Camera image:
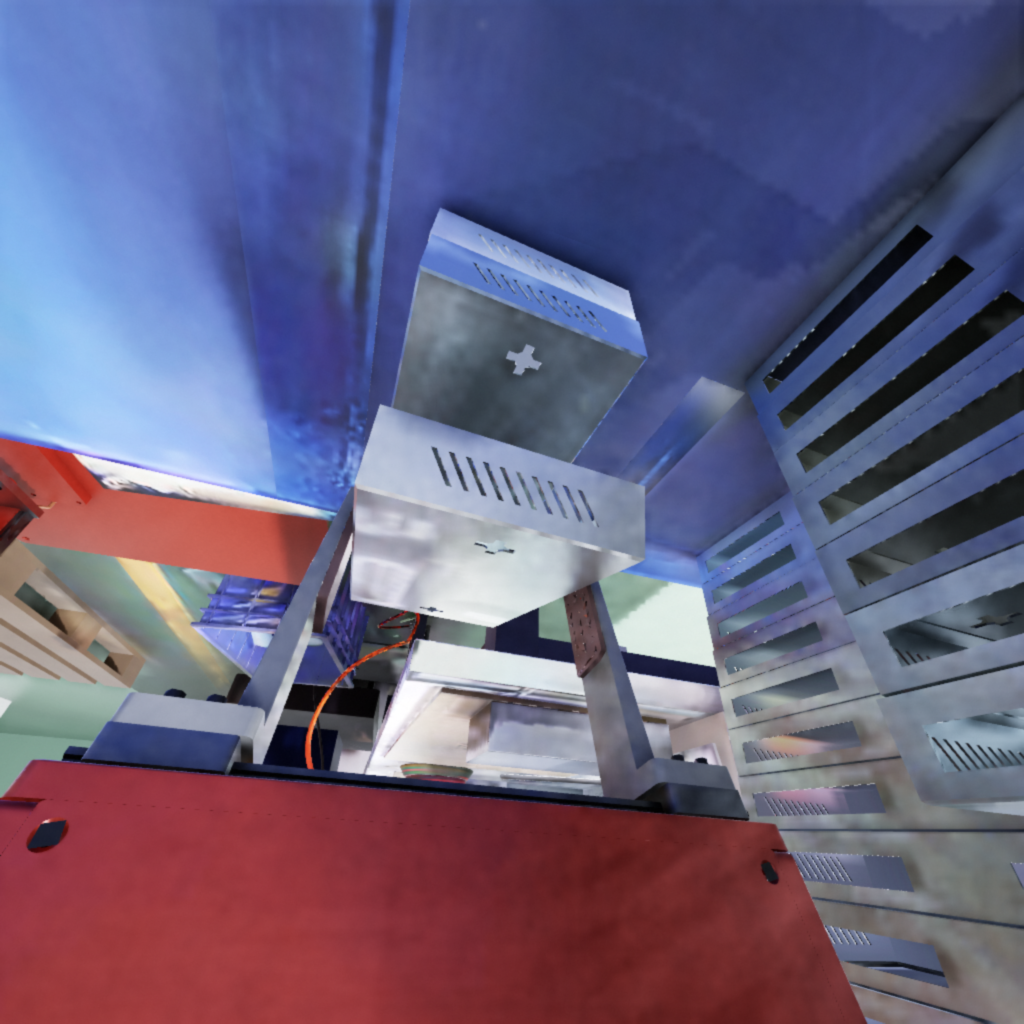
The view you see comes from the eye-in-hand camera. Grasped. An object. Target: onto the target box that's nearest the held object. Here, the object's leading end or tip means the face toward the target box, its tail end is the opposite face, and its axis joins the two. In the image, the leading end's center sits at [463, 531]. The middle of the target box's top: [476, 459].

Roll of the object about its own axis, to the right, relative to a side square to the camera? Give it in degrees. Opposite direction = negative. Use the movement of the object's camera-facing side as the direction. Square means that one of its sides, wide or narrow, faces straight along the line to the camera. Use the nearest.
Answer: 10

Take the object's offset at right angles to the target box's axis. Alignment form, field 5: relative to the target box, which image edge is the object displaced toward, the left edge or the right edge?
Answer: Left edge

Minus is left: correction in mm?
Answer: 1.5 mm

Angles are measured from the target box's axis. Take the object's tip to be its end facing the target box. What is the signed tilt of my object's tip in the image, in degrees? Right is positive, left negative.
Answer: 3°

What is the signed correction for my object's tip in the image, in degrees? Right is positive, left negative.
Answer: -3°

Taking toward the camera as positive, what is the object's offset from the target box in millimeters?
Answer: -15.1 mm

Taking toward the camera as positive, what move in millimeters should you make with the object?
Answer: 15.1 mm

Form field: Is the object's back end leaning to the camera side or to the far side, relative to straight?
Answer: The back end leans 13° to the far side.

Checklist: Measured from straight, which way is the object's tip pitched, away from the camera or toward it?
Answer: The tip is pitched 13° toward the camera.

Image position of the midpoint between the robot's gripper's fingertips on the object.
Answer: [470, 537]

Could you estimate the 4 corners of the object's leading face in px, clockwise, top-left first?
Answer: [380, 404], [644, 486], [500, 586], [361, 556]

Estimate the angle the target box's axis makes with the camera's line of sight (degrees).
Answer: 46°

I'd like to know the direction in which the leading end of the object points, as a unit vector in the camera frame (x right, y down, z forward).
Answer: [0.13, -0.90, 0.42]

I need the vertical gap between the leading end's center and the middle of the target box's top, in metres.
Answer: 0.0345 m

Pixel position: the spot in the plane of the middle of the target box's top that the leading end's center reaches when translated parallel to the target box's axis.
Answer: [470, 478]
